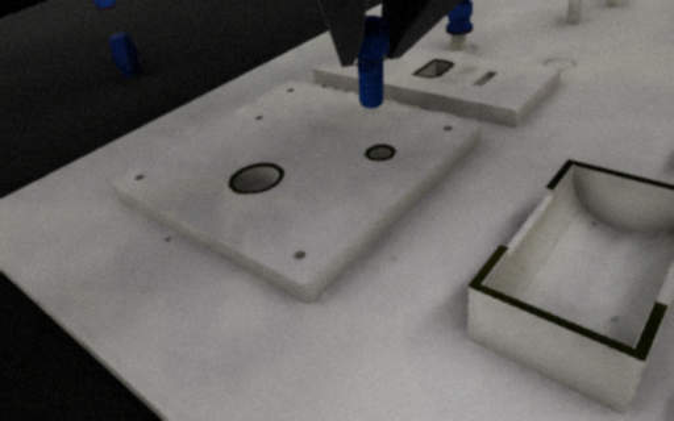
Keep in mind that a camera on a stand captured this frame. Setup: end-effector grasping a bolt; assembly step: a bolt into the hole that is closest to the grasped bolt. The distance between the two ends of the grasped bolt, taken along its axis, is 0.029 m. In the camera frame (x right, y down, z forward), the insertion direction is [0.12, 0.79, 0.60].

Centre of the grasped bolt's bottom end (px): [371, 101]
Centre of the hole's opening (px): [380, 152]
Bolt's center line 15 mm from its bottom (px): [370, 64]
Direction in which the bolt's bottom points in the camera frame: [0.08, 0.65, 0.75]
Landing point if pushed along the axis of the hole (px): [377, 165]
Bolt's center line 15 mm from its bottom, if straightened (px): [367, 59]
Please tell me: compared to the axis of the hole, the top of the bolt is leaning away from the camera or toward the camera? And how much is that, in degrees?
12° toward
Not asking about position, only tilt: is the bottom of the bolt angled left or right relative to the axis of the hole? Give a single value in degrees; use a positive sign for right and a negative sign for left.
-2
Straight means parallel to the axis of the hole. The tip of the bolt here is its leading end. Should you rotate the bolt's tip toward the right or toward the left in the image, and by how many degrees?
Toward the right, 2°
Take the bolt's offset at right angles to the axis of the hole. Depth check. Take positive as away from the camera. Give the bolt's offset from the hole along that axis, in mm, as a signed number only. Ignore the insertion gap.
-9.2
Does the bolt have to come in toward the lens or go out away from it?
out
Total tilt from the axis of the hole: 12°
